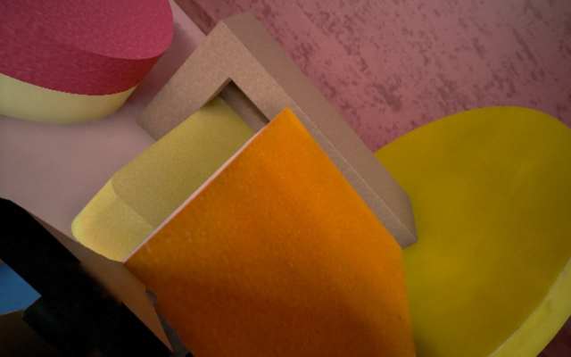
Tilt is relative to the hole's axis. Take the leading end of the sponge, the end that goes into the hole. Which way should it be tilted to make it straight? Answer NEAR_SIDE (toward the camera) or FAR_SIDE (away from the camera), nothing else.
NEAR_SIDE
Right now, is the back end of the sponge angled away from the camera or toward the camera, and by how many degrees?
Toward the camera, 6 degrees
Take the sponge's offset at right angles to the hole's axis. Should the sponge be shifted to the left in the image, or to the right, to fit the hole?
It should be shifted to the left.
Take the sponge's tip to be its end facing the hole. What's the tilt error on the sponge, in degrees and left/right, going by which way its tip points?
3° right
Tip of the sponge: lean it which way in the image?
Left
